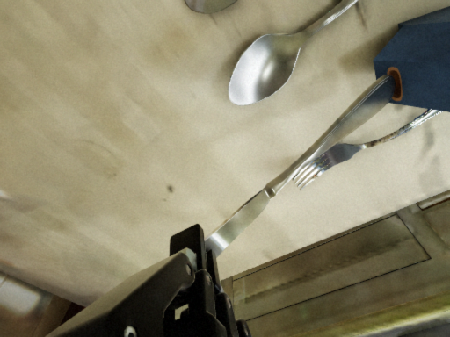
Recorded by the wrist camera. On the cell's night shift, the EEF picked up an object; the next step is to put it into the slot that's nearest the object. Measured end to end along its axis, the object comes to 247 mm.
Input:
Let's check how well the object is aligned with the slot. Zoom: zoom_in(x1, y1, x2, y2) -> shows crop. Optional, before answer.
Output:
zoom_in(280, 0, 450, 170)
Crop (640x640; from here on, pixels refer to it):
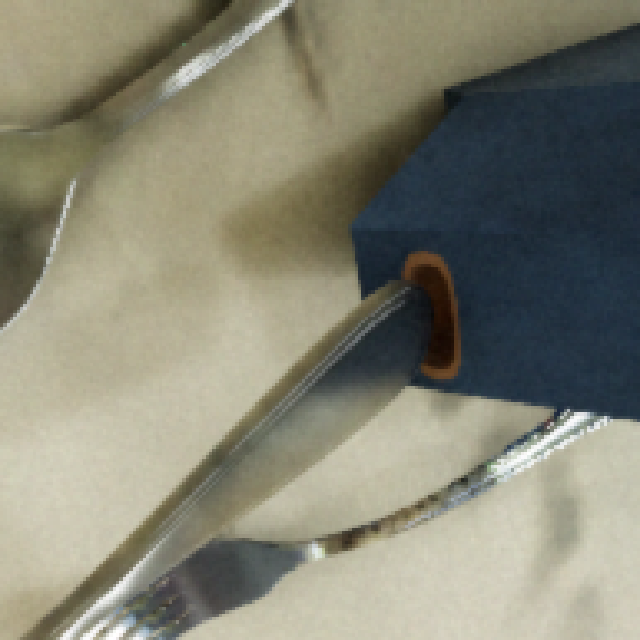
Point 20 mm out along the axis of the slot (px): [369, 392]
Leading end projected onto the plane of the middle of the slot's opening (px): [437, 296]
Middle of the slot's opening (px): [431, 319]
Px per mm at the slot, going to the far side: 4.1

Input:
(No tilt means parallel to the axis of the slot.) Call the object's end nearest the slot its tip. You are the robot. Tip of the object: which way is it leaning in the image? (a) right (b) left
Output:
a

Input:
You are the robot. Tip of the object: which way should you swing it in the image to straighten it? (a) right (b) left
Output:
b

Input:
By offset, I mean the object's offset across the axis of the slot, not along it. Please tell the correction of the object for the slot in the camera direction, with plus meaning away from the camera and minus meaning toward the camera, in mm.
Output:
+5.3 mm

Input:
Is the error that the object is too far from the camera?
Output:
No
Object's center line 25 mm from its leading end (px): [331, 394]
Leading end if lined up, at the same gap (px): [419, 333]
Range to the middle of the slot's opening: 22.7 cm
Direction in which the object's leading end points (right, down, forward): [0.75, -0.65, 0.11]
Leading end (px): [424, 311]
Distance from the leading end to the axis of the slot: 5.7 mm
